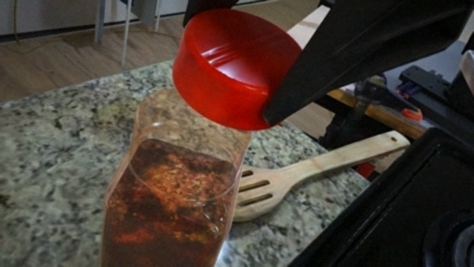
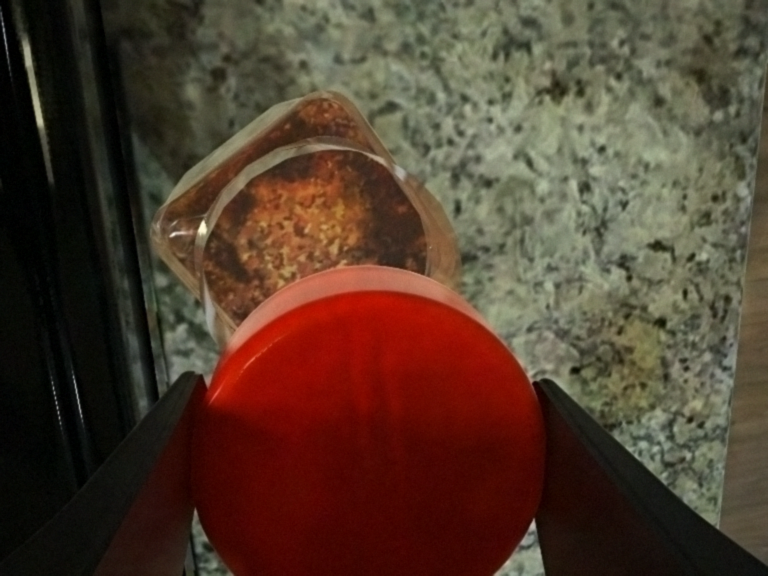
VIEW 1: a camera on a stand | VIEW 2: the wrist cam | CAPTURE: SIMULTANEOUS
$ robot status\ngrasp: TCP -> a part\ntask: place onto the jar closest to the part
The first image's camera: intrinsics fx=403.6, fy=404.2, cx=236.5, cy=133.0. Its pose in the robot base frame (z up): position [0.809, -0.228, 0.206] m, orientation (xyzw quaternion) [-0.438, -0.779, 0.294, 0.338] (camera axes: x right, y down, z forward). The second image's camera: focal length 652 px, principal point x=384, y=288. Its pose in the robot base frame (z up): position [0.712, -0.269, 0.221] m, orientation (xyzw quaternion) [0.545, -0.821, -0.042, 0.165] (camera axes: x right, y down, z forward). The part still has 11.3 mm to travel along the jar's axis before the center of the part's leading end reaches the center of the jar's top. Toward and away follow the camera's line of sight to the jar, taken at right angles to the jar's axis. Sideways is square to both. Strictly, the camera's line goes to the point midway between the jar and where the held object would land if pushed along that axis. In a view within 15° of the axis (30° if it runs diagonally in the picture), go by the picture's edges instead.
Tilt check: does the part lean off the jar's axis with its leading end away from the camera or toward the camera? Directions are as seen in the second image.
Away
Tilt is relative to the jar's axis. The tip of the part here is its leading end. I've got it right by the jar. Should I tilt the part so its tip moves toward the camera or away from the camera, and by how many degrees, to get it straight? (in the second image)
Tip toward the camera, 7°
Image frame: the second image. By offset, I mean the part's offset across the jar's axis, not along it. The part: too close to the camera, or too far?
Too far
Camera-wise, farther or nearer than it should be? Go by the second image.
Farther
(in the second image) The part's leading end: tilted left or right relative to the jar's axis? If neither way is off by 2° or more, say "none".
Right
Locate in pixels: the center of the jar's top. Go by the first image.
x=195, y=120
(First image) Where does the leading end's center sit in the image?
x=233, y=84
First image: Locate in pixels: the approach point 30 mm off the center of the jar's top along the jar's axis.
x=212, y=60
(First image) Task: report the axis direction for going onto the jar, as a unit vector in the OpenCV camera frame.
[-0.27, 0.75, 0.60]
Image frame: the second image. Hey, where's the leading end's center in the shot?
x=364, y=417
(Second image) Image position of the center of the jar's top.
x=337, y=285
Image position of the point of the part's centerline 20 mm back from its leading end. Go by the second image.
x=373, y=466
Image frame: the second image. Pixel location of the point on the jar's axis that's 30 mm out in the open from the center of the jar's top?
x=369, y=335
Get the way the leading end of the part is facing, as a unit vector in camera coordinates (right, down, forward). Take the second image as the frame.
[-0.10, -0.19, 0.98]
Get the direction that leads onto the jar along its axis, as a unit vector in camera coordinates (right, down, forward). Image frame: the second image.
[-0.23, -0.25, 0.94]
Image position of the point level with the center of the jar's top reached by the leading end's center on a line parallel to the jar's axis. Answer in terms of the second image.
x=353, y=392
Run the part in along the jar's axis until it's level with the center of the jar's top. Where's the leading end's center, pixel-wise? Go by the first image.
x=227, y=104
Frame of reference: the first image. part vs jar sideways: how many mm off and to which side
12 mm, right
